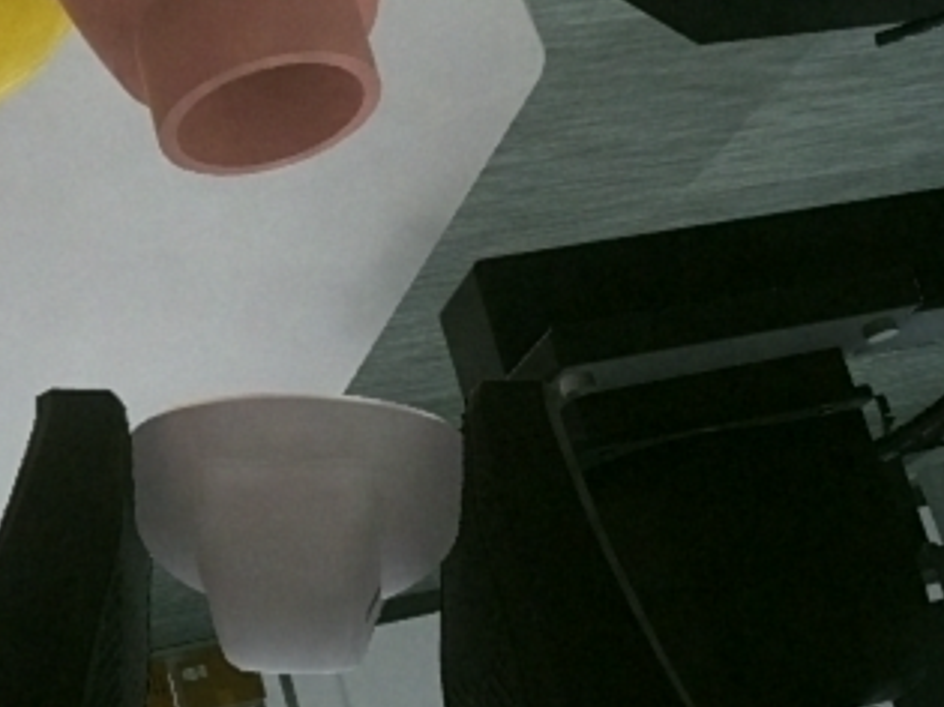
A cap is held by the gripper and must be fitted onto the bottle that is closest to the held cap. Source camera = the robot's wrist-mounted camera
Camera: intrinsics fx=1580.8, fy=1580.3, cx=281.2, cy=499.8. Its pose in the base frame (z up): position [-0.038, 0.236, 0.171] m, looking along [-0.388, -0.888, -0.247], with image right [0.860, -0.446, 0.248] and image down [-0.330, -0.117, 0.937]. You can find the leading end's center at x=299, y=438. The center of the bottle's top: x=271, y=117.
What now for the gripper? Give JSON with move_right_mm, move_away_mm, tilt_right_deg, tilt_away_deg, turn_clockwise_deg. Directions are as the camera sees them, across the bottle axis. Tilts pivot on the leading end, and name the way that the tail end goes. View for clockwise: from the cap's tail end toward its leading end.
{"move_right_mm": 4.8, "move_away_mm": -7.8, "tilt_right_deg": 16, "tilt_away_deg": 0, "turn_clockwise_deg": 0}

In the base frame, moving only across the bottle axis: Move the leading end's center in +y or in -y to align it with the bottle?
+y

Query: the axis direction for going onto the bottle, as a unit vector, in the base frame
[0.00, 0.00, -1.00]

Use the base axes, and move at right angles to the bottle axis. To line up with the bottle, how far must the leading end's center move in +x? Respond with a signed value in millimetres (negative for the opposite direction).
+7.3

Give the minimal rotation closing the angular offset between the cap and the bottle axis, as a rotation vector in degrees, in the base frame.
[6, 15, 0]

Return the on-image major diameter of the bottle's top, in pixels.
231 px

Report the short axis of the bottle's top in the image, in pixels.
110 px

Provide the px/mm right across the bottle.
12.2

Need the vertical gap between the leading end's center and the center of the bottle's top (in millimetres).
24.9 mm

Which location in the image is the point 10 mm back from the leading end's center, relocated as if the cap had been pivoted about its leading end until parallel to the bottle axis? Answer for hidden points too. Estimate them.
x=329, y=551

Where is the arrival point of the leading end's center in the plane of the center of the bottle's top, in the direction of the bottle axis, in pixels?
x=227, y=174

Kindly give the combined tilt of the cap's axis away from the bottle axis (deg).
16 degrees
